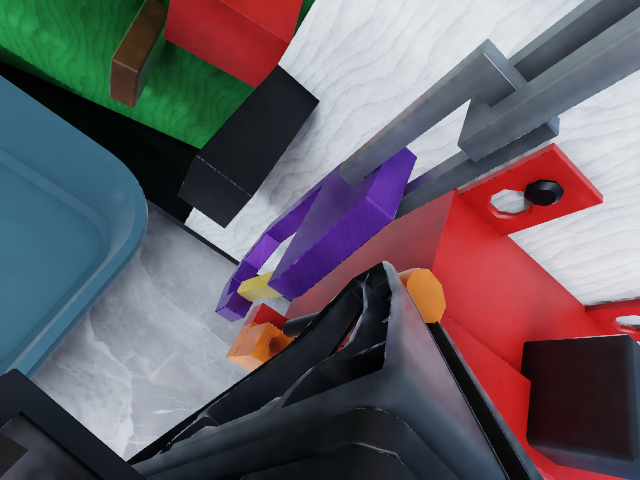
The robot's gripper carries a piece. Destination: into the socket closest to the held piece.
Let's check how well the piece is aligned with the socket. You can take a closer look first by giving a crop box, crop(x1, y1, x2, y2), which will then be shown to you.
crop(230, 290, 330, 390)
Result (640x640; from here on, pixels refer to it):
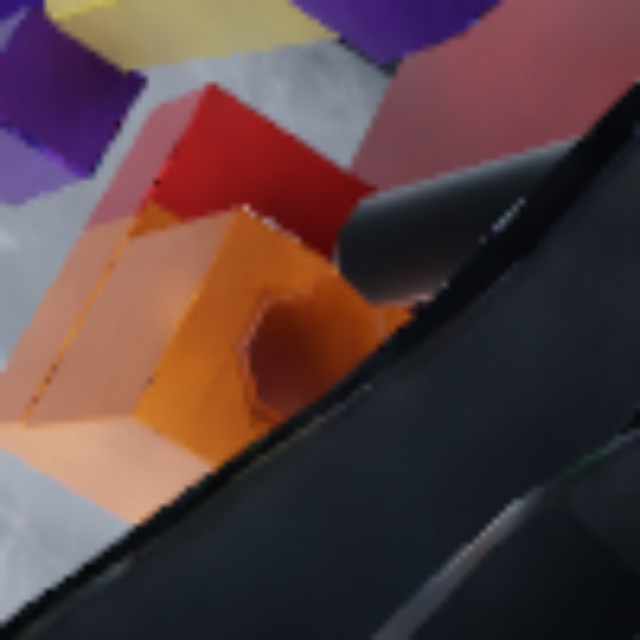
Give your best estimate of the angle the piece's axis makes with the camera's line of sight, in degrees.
30.3 degrees
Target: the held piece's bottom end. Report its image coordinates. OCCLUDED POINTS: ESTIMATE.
x=355, y=258
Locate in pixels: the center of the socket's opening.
x=313, y=356
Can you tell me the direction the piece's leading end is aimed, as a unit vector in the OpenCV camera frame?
[-0.57, 0.31, 0.76]
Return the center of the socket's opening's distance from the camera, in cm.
17.2 cm
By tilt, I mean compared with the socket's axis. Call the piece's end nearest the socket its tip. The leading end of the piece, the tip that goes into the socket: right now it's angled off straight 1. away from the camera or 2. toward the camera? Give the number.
2
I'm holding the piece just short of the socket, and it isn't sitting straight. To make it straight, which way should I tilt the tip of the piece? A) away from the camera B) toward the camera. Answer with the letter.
A
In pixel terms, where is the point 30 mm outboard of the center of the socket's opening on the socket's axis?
x=517, y=322
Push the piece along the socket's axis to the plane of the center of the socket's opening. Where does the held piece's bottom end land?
x=296, y=273
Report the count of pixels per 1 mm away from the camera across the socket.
13.0
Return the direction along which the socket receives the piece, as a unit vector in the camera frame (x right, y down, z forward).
[-0.50, 0.31, 0.81]
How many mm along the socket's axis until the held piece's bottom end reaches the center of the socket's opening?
10.1 mm
